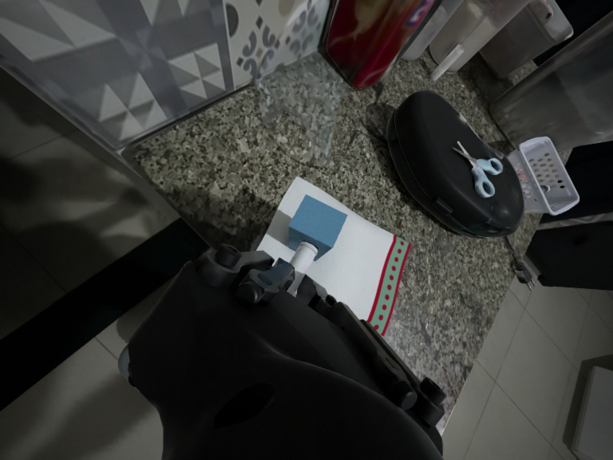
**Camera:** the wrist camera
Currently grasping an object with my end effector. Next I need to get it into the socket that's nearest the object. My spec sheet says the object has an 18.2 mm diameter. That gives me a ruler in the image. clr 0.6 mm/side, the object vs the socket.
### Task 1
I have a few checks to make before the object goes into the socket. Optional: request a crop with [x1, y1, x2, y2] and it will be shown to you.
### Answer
[260, 210, 360, 310]
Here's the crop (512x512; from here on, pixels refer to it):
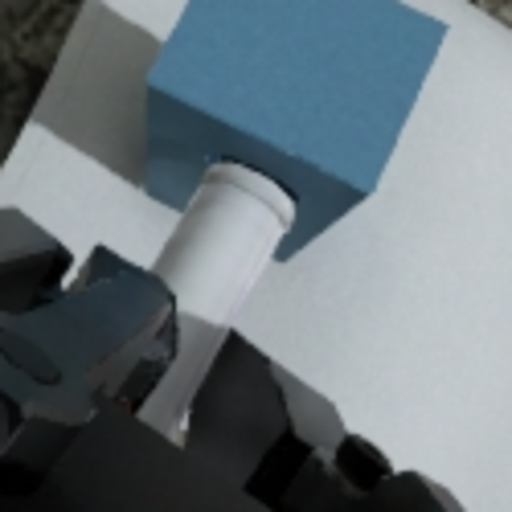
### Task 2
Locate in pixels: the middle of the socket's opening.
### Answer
[252, 179]
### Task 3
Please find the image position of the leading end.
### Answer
[251, 191]
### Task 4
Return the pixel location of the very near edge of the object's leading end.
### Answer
[261, 173]
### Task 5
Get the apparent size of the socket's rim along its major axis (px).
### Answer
103
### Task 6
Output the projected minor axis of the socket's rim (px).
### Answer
23
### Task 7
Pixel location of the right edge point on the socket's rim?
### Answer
[298, 202]
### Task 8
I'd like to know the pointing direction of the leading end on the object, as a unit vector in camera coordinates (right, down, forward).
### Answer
[0.46, -0.76, 0.45]
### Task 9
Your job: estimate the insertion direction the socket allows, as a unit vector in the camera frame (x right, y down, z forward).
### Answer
[0.44, -0.85, 0.29]
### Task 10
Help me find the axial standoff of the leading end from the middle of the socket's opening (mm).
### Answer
3
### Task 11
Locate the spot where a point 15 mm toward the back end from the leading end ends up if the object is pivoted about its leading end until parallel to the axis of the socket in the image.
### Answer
[215, 264]
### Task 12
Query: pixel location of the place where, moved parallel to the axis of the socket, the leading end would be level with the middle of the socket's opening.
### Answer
[258, 177]
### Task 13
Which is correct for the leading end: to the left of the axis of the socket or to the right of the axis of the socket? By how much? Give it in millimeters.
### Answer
1 mm right
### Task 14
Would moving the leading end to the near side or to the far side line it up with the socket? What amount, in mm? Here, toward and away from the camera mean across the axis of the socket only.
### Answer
Can't tell exactly from this view: probably between 1 mm to the near side and 13 mm to the far side. A closer look or another angle would help.
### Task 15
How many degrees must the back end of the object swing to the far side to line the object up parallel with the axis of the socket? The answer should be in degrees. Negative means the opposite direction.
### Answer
10
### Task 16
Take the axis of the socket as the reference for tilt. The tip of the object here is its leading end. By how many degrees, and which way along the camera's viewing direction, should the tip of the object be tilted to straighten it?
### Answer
10° toward the camera
